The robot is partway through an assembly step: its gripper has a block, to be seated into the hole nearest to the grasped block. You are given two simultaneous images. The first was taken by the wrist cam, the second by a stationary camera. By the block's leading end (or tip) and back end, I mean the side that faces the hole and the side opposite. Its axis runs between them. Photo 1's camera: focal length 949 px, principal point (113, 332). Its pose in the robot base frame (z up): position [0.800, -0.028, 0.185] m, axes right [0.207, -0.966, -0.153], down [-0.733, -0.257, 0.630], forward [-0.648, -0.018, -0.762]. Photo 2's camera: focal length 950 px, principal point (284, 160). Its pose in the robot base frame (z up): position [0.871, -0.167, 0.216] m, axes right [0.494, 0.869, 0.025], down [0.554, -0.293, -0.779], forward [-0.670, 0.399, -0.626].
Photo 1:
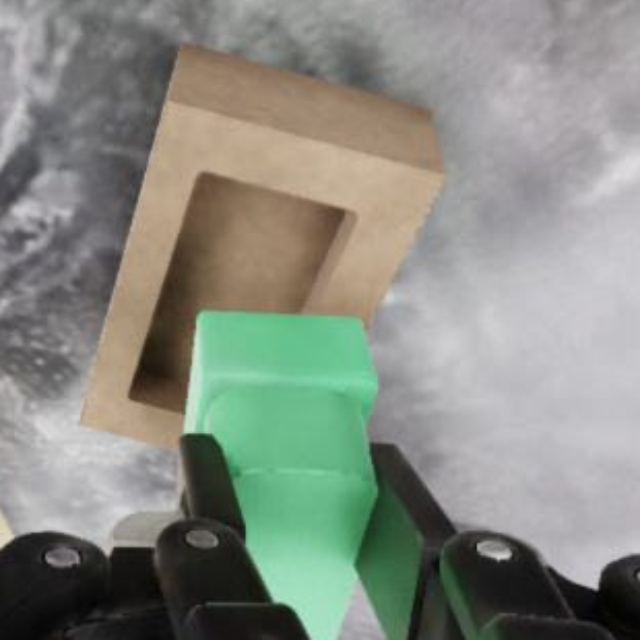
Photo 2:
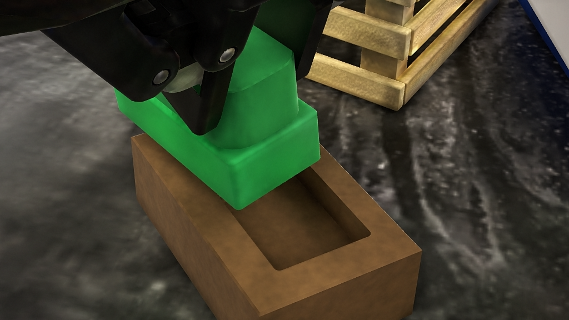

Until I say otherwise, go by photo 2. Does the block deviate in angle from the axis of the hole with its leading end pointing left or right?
Right
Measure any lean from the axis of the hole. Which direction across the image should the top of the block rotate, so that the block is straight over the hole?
Right
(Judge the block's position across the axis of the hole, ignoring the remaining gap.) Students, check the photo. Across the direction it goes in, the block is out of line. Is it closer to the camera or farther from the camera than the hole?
Farther
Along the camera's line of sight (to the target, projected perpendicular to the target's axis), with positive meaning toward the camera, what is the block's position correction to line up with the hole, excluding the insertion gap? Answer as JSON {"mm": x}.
{"mm": 8.4}
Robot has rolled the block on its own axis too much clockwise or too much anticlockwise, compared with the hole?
anticlockwise
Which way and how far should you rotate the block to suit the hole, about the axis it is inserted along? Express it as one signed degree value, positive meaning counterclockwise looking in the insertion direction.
-10°
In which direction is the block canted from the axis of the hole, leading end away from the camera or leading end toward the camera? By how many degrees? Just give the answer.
4° away
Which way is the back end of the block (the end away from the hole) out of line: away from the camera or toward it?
Toward it
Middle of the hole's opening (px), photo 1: (231, 315)
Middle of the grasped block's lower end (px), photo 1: (258, 428)
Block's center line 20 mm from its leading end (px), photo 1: (267, 502)
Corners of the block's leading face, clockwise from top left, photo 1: (198, 309), (363, 317), (307, 525), (173, 519)
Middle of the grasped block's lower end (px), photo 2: (215, 132)
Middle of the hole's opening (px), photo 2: (271, 188)
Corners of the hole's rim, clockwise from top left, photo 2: (180, 147), (267, 120), (373, 234), (276, 272)
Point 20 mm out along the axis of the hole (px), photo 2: (273, 137)
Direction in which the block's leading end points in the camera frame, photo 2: [0.08, 0.73, 0.68]
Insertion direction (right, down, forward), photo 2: [-0.02, 0.78, 0.63]
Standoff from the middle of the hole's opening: 15.5 mm
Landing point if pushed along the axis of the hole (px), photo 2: (216, 171)
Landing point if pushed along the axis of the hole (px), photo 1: (260, 379)
